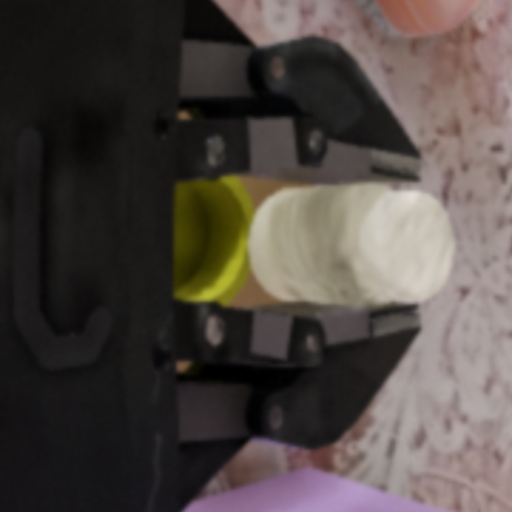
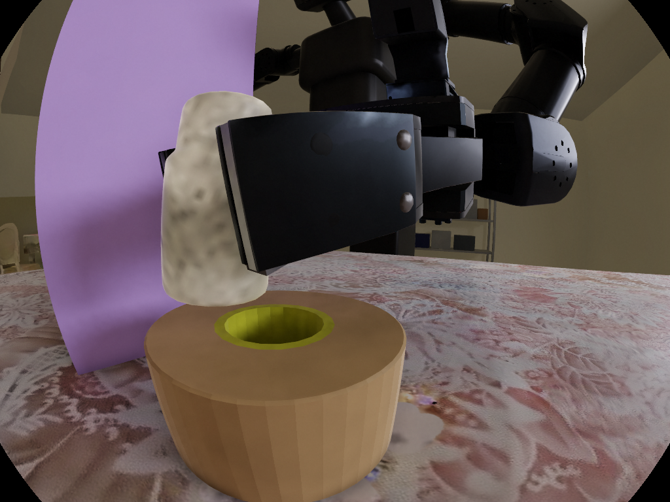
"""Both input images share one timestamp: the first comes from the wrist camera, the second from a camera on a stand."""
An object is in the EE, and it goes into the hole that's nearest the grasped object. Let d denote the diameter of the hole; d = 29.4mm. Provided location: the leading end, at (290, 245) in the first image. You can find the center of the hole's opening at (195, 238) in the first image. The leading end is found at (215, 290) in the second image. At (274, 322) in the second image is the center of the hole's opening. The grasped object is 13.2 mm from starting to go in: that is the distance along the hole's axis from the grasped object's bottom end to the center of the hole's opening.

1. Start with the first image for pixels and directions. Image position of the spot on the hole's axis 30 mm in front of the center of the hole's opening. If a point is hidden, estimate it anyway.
(265, 249)
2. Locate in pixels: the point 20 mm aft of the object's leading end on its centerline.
(343, 245)
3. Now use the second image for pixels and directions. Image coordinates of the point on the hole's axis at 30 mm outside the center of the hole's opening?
(272, 219)
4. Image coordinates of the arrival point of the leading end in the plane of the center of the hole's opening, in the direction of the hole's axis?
(220, 339)
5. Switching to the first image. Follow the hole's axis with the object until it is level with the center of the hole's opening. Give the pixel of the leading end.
(259, 241)
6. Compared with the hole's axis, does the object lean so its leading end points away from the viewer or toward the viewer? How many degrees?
away, 1°
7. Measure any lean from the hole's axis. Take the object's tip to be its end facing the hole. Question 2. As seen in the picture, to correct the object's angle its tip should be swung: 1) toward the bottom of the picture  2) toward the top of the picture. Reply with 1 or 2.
2
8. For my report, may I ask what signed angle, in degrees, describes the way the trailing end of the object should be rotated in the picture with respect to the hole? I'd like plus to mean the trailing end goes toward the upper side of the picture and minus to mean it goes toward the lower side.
-4°
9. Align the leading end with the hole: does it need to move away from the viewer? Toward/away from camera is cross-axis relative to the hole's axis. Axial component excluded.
no
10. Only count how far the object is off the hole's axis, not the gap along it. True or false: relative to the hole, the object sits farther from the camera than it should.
True
